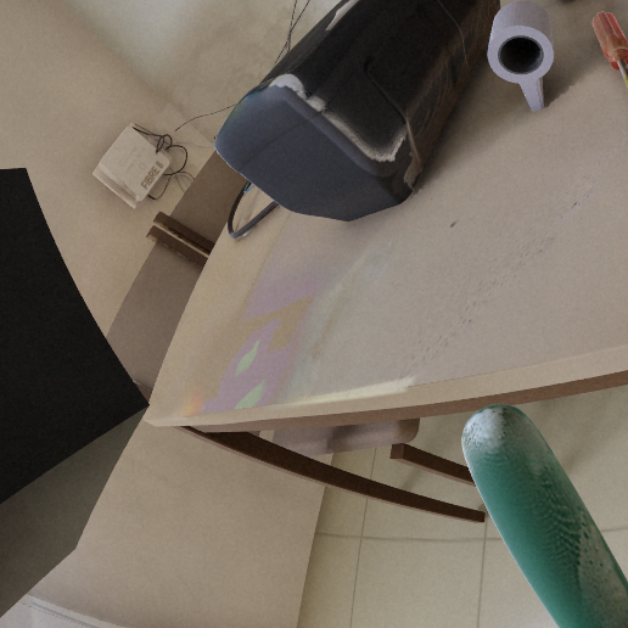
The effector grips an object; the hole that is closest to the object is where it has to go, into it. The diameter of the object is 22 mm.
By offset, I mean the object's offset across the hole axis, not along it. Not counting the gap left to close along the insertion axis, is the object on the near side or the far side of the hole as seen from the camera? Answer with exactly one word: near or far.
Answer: near
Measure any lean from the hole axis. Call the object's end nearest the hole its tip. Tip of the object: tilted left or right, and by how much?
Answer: Left by 28°
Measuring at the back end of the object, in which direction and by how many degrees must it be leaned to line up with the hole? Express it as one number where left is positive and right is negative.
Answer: +28°
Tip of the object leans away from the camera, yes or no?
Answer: Yes
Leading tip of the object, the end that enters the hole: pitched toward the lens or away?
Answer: Away
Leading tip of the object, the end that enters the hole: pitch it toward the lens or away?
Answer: Toward the lens
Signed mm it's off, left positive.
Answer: 7 mm
